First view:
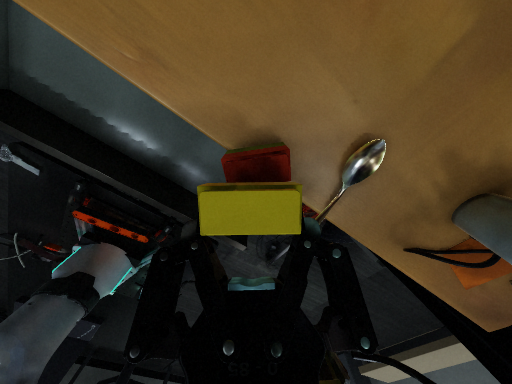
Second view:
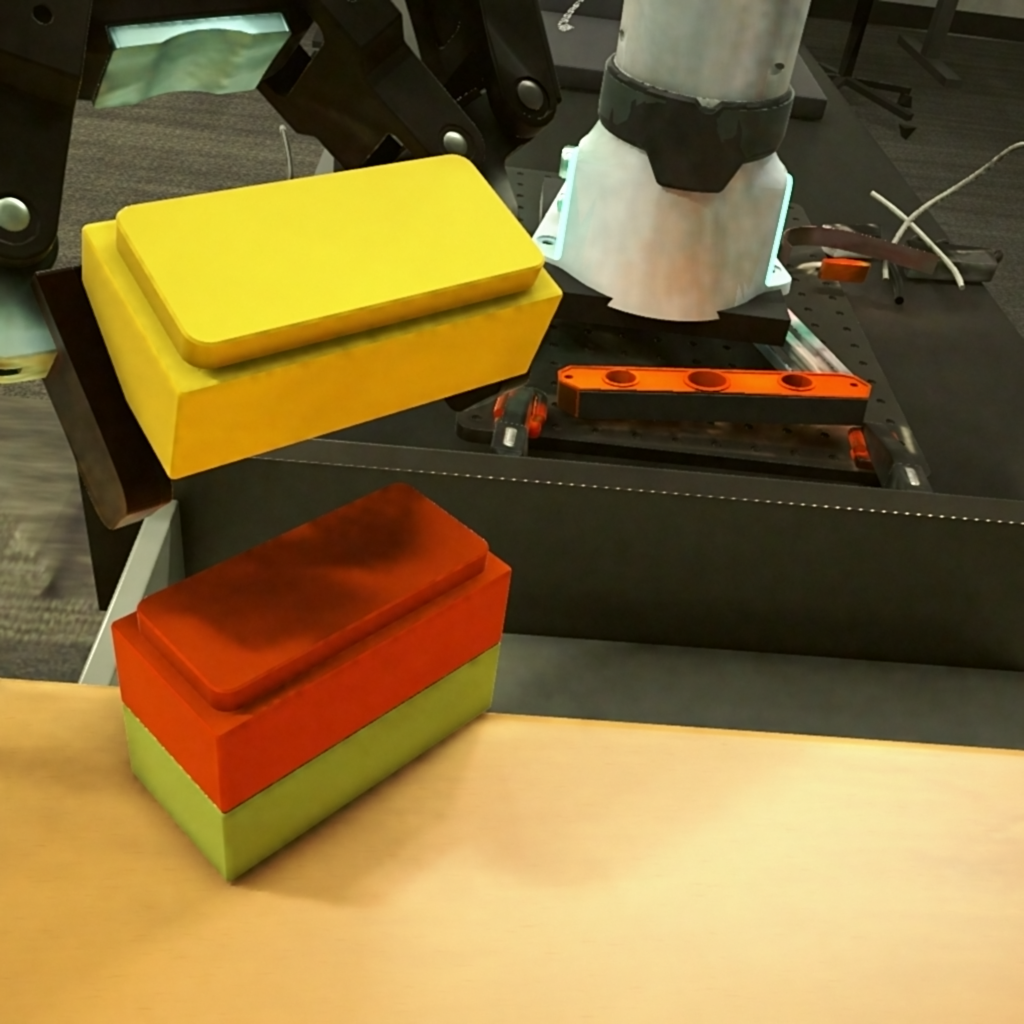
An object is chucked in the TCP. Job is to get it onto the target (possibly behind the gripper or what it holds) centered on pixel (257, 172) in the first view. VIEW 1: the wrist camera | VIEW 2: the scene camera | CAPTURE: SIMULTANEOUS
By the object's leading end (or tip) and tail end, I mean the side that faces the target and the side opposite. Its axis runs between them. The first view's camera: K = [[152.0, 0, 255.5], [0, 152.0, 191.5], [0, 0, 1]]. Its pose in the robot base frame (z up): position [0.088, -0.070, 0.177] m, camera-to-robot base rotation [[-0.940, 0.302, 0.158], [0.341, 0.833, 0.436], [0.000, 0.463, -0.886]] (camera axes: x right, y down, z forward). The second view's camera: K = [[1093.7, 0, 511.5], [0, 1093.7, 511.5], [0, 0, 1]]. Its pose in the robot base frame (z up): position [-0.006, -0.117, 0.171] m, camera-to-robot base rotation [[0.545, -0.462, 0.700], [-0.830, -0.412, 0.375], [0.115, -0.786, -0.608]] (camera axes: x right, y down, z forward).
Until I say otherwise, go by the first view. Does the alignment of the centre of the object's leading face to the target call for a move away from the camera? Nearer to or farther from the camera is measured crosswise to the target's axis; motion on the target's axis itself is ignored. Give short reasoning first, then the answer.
The first view: leading end at (251, 203), target at (257, 172)
The second view: leading end at (318, 349), target at (323, 573)
Let g be the gap along the axis, d the offset away from the first view's camera, and s the offset to the right in the first view
s ≈ -4.4 mm
In the first view it looks 23.0 mm out along the axis: 0.35 g + 0.94 d + 0.04 s = 23.0
In the second view it looks 35.9 mm out along the axis: 0.75 g + 0.58 d - 0.31 s = 35.9
Solving: g = 37.9 mm, d = 10.5 mm
Answer: No
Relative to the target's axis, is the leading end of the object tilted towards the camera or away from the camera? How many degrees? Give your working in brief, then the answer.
If it were straight, the object would be seen about 32° from end-on
It's seen about 13° from end-on
Its tail end leans 32 - 13 = 19° towards the camera, so its leading end points away from the camera
Answer: Away, 19 degrees
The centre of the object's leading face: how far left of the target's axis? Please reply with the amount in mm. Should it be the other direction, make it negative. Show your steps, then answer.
Leading end at (251, 203), target at (257, 172)
Gap along the axis ≈ 37.6 mm
Pushed straight on, it lands at (252, 182)
Its miss has a component of 4.7 px left
Scale that way ≈ 1.06 px/mm
Offset = 4.7 / 1.06 = 4.4 mm
Answer: 4.4
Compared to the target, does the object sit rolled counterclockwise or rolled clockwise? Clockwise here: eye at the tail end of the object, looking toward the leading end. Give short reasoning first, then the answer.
Across its leading end, its midline runs from (208, 204) to (294, 203)
Matched to the target, that would run from (208, 209) to (294, 197)
So it's rolled about 8° clockwise
Answer: Clockwise
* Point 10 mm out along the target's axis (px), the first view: (257, 176)
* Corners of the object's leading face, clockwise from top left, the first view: (206, 182), (294, 181), (293, 223), (209, 225)
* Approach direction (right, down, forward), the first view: [0.00, -0.46, 0.89]
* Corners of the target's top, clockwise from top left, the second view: (126, 602), (401, 476), (498, 547), (220, 699)
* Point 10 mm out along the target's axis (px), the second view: (323, 528)
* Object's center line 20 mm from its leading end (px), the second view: (341, 257)
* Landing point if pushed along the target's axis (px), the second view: (317, 530)
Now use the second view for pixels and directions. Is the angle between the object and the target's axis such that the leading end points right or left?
Left
